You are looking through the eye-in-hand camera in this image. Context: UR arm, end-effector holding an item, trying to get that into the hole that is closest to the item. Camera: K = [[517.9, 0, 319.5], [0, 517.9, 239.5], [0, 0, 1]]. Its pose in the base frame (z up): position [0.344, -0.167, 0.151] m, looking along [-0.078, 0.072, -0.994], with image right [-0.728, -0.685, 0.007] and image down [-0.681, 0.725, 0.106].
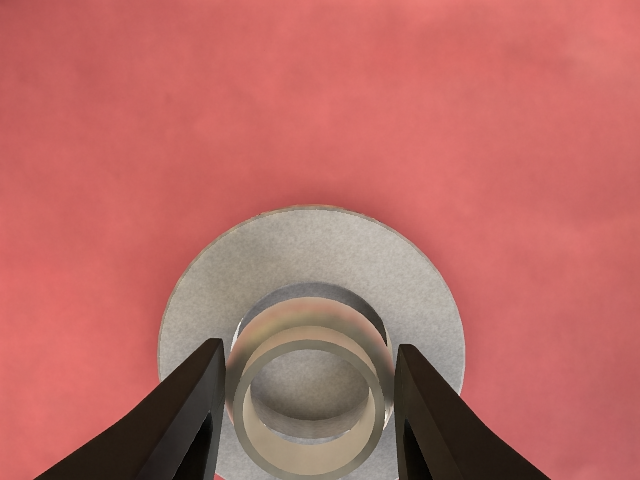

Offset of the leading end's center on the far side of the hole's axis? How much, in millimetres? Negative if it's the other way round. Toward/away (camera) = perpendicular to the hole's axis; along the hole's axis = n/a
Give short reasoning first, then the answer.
Leading end at x=310, y=377, hole at x=311, y=361
Gap along the axis ≈ 17.1 mm
Pushed straight in, it lands at x=310, y=353
Its miss has a component of 8.0 px to the near side
Scale that way ≈ 3.68 px/mm
Offset = 8.0 / 3.68 = 2.2 mm
So: -2.2
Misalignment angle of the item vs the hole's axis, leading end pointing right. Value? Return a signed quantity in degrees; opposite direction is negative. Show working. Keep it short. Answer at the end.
Leading end at x=310, y=377
10 mm back along its center line: x=309, y=395
If it were straight, that would be at x=309, y=394
The difference has a component of 0.0 px left
At about 4.73 px/mm, that's 0.0 / 4.73 = 0.0 mm
Its tail end leans asin(0.0 / 10) = 0° that way
So: 0
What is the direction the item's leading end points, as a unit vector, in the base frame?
[0.01, -0.02, -1.00]
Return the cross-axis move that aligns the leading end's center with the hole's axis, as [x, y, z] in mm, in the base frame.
[-1.6, 1.5, 0.0]
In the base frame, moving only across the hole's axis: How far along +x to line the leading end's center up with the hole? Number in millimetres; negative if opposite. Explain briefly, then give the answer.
Move right ≈ 0.3 mm, along [-0.75, -0.66, 0.00]
Move to the far side ≈ 2.2 mm, along [-0.66, 0.75, 0.00]
x: 0.3 × -0.75 + 2.2 × -0.66 = -1.7 mm
So: -1.7
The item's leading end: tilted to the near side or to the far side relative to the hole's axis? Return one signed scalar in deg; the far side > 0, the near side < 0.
-1
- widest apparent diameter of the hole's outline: 163 px
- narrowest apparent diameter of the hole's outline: 157 px
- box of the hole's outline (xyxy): [230, 281, 392, 438]
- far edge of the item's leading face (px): x=308, y=454
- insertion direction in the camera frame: [-0.01, -0.11, 0.99]
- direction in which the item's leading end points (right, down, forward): [-0.01, -0.13, 0.99]
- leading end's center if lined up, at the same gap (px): x=311, y=386
